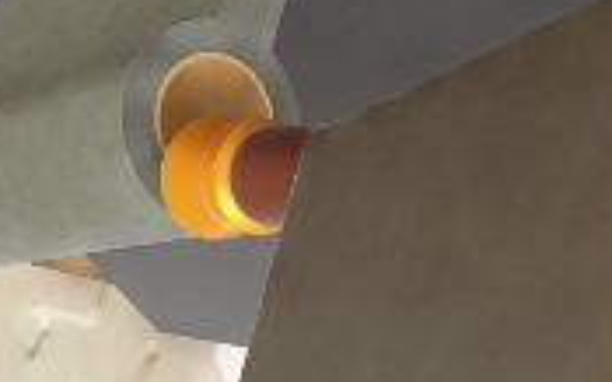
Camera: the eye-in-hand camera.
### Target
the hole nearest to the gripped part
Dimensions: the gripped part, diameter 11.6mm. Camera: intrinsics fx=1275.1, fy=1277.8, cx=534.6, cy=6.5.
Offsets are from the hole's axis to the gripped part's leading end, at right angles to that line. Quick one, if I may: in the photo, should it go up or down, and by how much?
Up, 5 mm
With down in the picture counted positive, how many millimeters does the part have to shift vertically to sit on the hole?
-5 mm
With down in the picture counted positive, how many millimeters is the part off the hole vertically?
5 mm
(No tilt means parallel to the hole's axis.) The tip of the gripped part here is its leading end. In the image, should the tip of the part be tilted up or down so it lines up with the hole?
down
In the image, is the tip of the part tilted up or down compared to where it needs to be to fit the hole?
up
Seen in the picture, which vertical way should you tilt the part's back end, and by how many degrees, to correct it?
Up, 5.1°
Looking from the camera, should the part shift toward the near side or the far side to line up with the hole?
Far side
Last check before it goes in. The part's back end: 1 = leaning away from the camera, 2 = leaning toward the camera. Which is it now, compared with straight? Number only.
2
